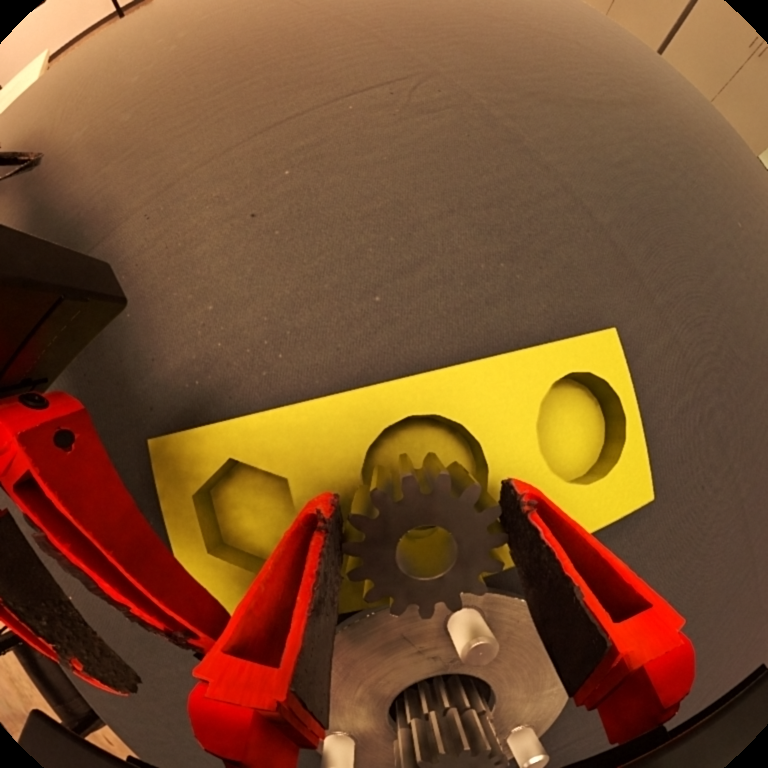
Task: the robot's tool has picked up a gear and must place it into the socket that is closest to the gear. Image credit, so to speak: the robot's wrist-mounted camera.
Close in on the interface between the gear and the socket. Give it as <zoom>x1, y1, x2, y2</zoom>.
<zoom>240, 370, 550, 680</zoom>
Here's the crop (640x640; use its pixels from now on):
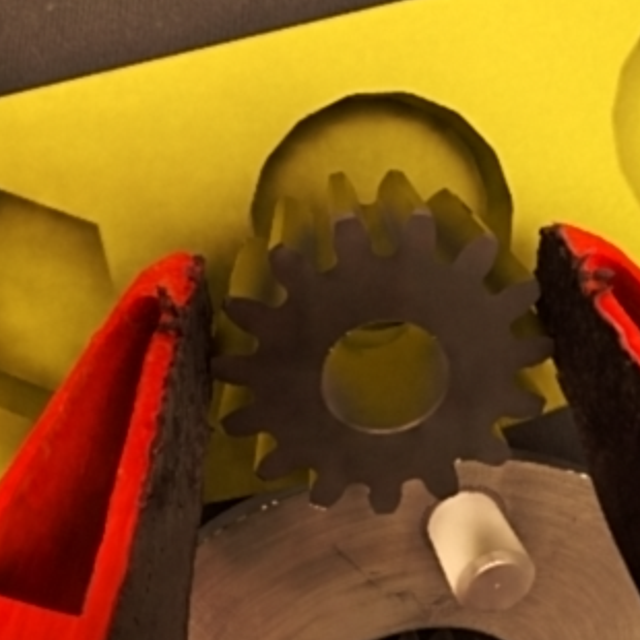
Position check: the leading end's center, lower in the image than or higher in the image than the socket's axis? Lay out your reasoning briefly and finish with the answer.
Leading end at [368, 303], socket at [384, 225]
Gap along the axis ≈ 6.1 mm
Pushed straight in, it lands at [363, 295]
Its miss has a component of 70.0 px down in the image
Scale that way ≈ 6.12 px/mm
Offset = 70.0 / 6.12 = 11.4 mm
Final answer: lower
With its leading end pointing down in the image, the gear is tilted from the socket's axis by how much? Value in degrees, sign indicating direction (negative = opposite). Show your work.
Leading end at [368, 303]
20 mm back along its center line: [381, 359]
If it were straight, that would be at [388, 337]
The difference has a component of 22.1 px down in the image
At about 7.47 px/mm, that's 22.1 / 7.47 = 3.0 mm
Its tail end leans asin(3.0 / 20) = 9° that way, so its leading end points up in the image
Final answer: -9
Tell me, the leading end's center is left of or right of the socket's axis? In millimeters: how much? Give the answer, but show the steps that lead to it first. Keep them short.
Leading end at [368, 303], socket at [384, 225]
Gap along the axis ≈ 6.1 mm
Pushed straight in, it lands at [363, 295]
Its miss has a component of 20.6 px left
Scale that way ≈ 6.24 px/mm
Offset = 20.6 / 6.24 = 3.3 mm
Final answer: left, 3.3 mm
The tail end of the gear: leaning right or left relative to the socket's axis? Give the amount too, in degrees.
left, 2 deg
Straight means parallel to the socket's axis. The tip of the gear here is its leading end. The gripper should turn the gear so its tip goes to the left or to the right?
So the tip goes to the left.
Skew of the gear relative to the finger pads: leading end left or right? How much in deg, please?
0 deg
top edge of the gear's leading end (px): [370, 167]
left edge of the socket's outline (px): [248, 226]
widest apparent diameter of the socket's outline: 267 px
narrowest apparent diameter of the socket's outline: 258 px
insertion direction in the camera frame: [-0.03, 0.16, 0.99]
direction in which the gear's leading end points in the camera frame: [0.01, 0.01, 1.00]
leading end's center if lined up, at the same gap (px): [390, 229]
